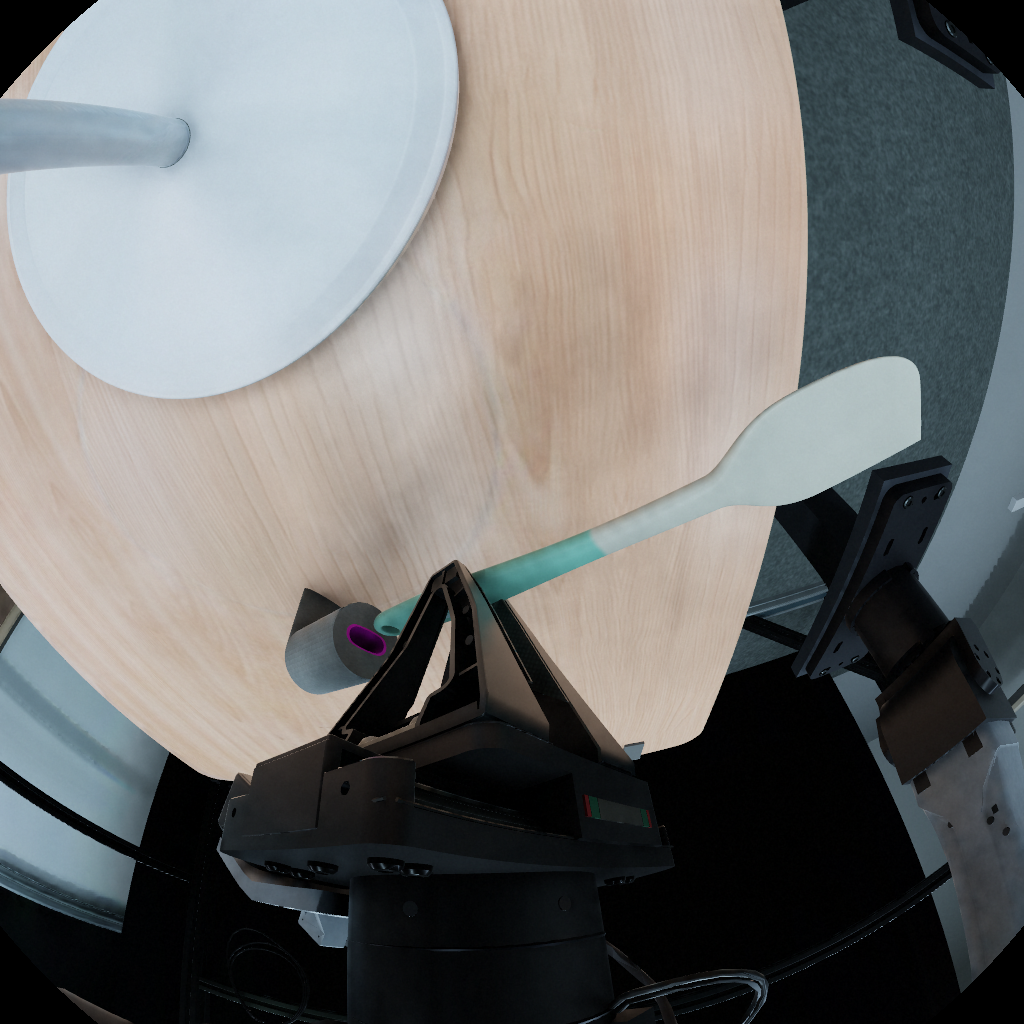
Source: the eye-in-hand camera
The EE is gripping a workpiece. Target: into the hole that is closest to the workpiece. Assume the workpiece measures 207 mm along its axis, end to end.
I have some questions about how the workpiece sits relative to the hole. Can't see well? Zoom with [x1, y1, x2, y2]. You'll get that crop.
[310, 570, 420, 680]
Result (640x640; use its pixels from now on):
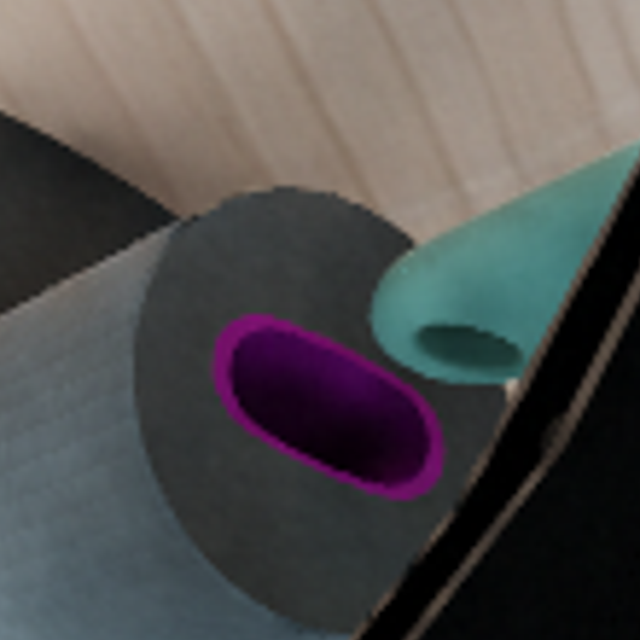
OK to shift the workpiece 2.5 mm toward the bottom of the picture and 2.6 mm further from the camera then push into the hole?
Not yet. That move goes the wrong way. Shift the workpiece 2.5 mm toward the bottom of the picture and 2.6 mm nearer to the camera. Then push it straight in.
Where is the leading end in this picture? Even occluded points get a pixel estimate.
[405, 340]
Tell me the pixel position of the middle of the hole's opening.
[331, 408]
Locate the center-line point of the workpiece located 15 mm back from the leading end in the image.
[535, 291]
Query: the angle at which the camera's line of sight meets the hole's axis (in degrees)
37°
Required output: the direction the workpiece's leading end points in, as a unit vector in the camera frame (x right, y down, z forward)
[-0.78, 0.39, 0.48]
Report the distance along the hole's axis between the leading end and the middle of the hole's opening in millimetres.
8.2 mm
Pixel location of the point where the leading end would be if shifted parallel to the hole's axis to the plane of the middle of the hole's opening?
[342, 367]
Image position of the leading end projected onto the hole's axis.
[394, 382]
